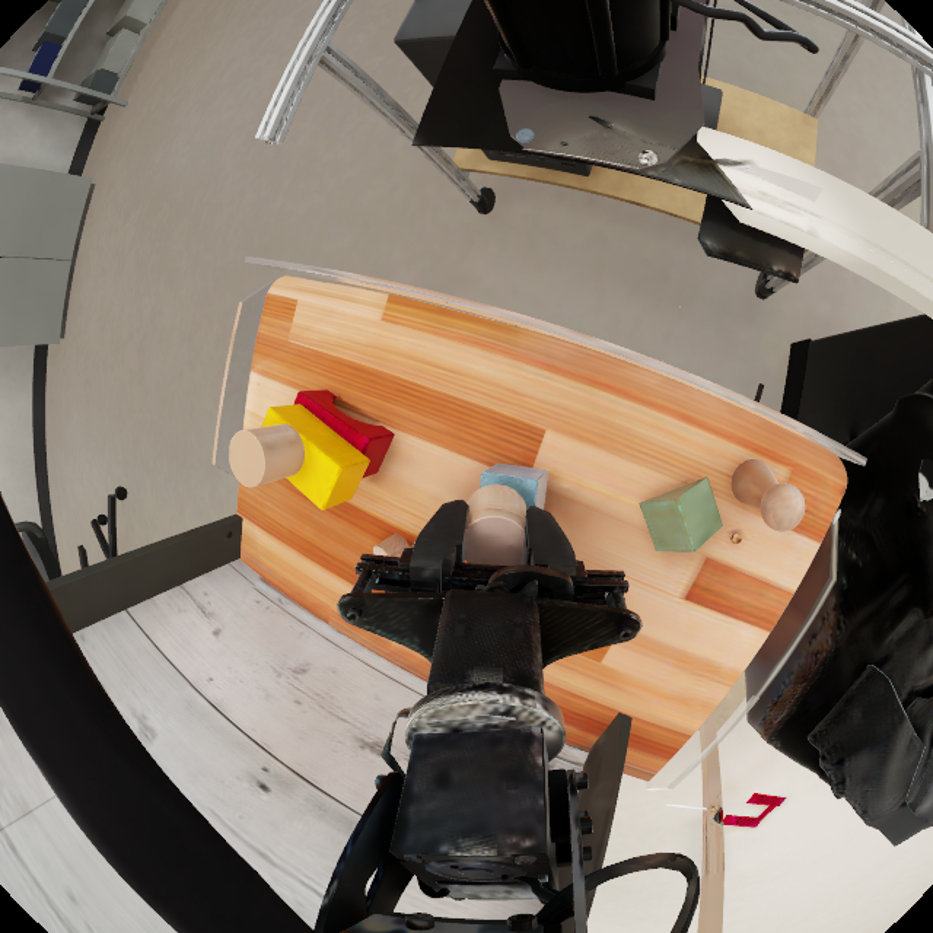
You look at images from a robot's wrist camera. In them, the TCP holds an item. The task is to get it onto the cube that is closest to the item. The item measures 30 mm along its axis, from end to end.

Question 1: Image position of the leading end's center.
x=496, y=511

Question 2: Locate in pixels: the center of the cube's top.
x=506, y=505

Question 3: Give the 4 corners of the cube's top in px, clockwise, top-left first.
x=480, y=470, x=538, y=479, x=531, y=539, x=475, y=528

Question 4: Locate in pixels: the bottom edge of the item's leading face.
x=495, y=537

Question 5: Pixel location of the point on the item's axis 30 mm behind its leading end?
x=494, y=546

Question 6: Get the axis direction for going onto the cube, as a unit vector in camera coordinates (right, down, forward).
[0.36, -0.17, 0.92]

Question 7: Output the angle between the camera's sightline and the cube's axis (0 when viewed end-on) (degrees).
22°

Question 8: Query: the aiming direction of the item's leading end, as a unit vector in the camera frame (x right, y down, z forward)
[0.08, -0.39, 0.92]

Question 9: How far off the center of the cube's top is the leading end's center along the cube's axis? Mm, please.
10 mm

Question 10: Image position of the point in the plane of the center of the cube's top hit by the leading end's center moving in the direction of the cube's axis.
x=502, y=505

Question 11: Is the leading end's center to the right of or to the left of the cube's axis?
Left

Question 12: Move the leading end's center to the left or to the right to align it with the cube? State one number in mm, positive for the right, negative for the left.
+2

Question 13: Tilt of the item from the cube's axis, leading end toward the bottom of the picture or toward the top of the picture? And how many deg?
Up, 12°

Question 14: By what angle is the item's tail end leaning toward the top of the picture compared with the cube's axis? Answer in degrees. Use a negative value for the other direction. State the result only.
-12

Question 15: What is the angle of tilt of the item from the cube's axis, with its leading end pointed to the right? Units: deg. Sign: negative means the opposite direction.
-16

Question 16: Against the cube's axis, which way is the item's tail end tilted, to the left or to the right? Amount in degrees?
Right, 16°

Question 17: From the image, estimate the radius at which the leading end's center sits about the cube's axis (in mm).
2 mm
